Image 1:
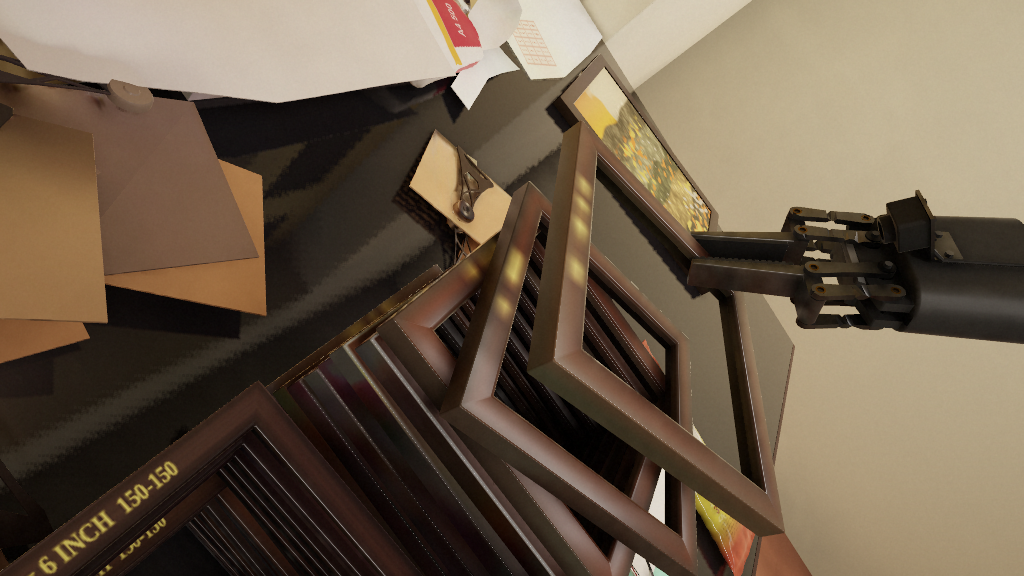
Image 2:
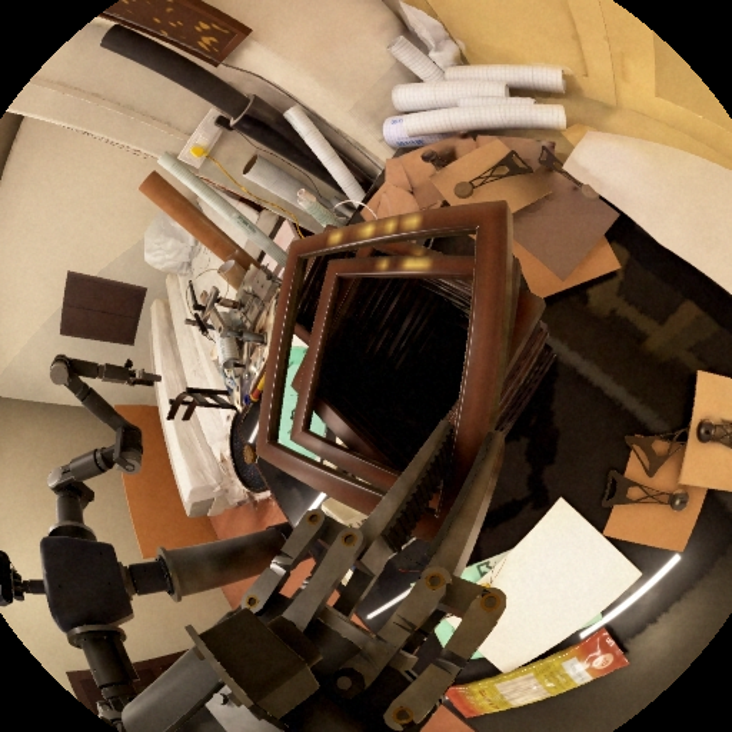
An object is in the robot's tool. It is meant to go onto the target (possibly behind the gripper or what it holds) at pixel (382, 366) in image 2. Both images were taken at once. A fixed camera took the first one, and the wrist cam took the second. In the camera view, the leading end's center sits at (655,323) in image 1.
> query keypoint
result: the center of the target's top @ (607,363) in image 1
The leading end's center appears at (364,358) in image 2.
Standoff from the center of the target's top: 36 mm
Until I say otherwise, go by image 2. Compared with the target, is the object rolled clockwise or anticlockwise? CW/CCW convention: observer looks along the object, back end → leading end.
Anticlockwise
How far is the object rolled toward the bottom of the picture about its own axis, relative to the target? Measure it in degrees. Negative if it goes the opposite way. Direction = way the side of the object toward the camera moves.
-4
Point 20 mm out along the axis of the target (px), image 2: (366,363)
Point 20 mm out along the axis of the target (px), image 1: (635,351)
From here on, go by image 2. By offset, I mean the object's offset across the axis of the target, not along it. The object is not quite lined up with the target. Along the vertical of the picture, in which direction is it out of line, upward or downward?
Upward
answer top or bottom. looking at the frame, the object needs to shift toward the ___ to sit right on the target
bottom
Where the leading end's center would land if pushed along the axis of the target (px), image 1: (605,346)
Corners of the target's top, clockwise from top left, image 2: (328,259), (518,256), (457,524), (288,440)
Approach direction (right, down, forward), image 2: [0.60, 0.12, 0.79]
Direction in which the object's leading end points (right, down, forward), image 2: [0.61, 0.11, 0.79]
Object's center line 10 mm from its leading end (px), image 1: (670,317)
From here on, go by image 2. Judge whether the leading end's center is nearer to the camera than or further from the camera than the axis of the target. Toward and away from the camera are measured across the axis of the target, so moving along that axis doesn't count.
Nearer
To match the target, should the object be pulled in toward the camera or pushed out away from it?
Pushed out
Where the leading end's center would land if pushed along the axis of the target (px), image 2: (394,365)
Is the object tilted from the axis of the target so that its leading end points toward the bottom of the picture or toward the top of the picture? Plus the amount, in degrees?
0°
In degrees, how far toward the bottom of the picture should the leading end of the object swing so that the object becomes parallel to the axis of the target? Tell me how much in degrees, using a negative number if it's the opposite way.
0
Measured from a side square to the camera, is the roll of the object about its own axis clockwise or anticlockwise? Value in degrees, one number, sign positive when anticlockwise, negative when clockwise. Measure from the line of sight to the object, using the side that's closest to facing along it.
+5
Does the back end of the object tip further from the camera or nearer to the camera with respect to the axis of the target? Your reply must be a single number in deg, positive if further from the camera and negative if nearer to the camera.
0
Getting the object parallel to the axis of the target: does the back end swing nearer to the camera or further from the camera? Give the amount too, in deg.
0°
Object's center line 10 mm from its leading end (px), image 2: (354,355)
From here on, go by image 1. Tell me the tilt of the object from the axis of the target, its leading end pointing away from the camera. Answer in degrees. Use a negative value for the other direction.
0
